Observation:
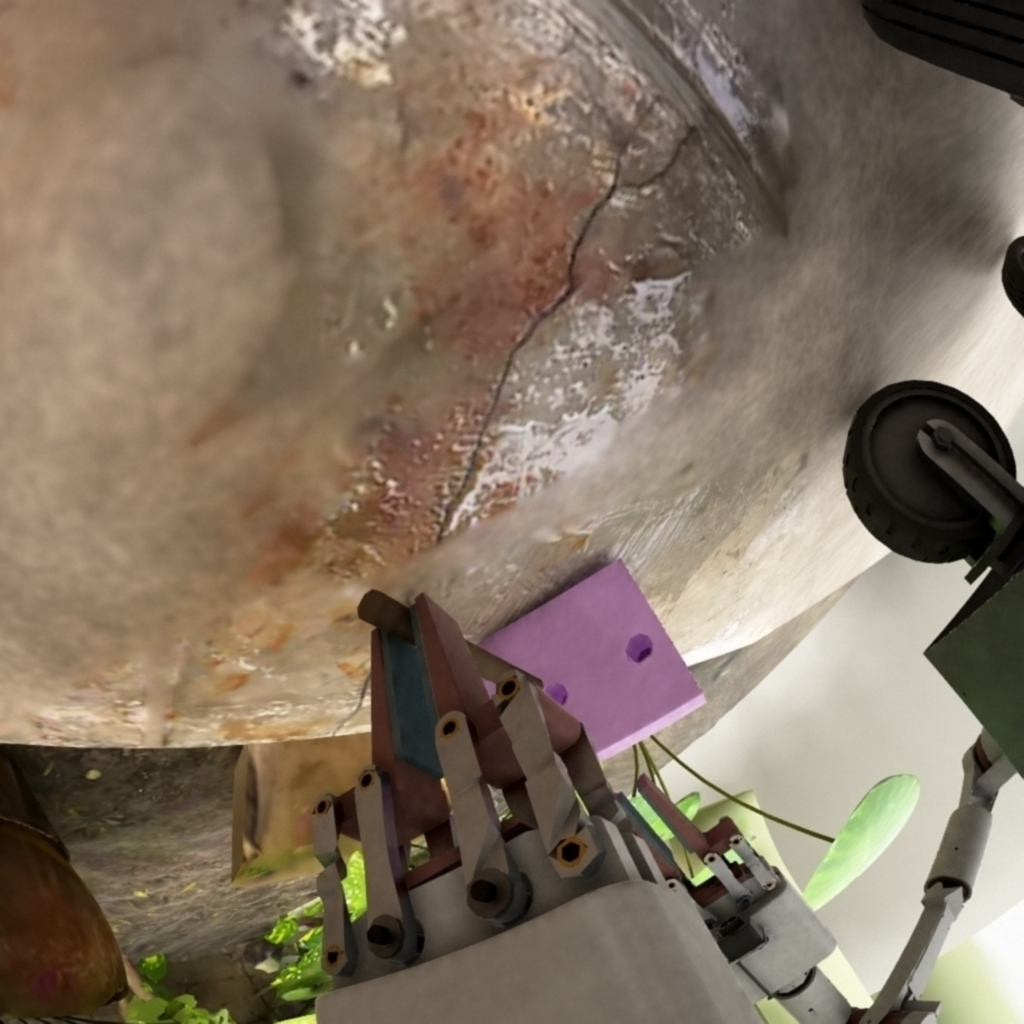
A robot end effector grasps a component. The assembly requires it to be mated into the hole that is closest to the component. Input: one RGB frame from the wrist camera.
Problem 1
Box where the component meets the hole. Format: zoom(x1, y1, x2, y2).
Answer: zoom(480, 660, 580, 760)
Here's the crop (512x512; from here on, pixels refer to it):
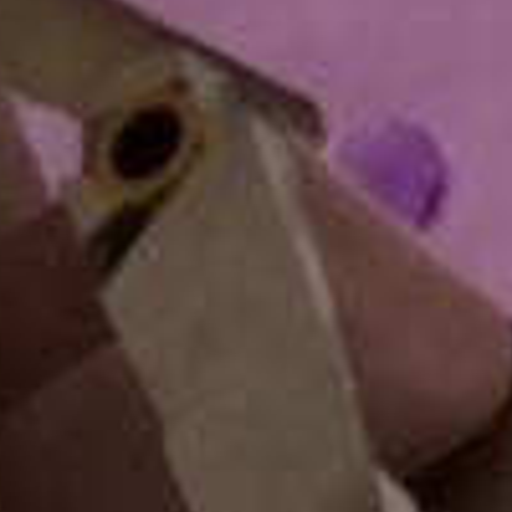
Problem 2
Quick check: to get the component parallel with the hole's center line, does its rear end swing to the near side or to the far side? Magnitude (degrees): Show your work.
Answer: Leading end at (276, 144)
50 mm back along its center line: (47, 35)
If it were straight, that would be at (74, 47)
The difference has a component of 29.9 px to the far side
At about 9.99 px/mm, that's 29.9 / 9.99 = 3.0 mm
Its rear end leans asin(3.0 / 50) = 3° that way, so its leading end points to the near side
So: Near side, 3°
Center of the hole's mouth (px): (377, 188)
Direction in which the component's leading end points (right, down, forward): [0.44, 0.47, 0.76]
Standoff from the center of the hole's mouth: 32.4 mm
